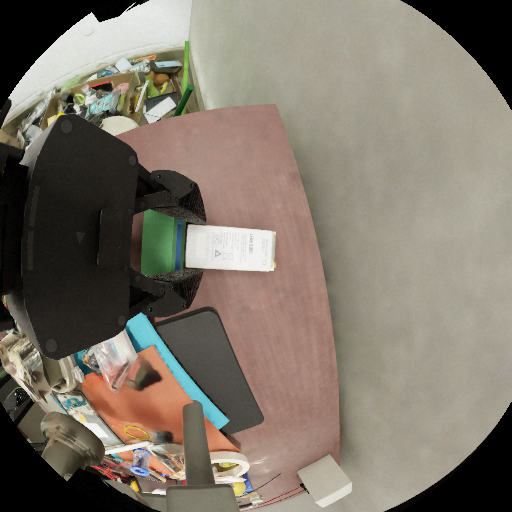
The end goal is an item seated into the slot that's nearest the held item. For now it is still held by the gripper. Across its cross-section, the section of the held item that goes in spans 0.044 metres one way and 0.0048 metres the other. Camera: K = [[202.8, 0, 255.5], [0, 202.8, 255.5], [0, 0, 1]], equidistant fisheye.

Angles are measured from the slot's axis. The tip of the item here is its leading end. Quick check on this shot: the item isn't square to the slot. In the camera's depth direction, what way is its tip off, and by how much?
Toward the camera, 19°
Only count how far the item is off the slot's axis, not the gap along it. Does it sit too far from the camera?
Yes.
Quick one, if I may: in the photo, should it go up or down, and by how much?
Down, 3.0 mm
